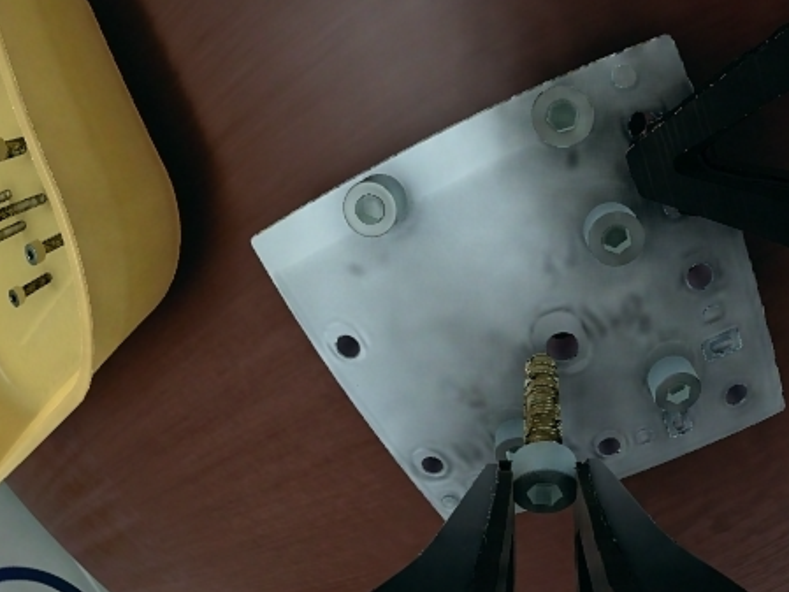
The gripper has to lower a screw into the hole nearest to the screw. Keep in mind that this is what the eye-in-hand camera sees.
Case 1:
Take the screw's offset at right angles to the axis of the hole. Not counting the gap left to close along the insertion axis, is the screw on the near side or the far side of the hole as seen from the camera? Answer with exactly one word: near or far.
far
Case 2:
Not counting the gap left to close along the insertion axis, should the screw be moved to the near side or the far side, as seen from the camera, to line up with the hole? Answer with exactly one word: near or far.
near
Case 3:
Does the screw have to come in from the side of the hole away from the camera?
Yes
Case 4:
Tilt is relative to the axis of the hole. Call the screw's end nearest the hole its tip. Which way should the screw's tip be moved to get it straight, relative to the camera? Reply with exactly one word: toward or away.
away
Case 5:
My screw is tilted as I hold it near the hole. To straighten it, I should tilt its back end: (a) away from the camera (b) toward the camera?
b
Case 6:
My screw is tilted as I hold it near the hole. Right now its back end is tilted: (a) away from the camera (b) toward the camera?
a
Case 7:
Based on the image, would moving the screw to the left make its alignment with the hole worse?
Yes
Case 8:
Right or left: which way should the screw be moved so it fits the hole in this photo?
right
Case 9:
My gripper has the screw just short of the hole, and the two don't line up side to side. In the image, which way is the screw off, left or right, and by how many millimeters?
Left, 5.5 mm
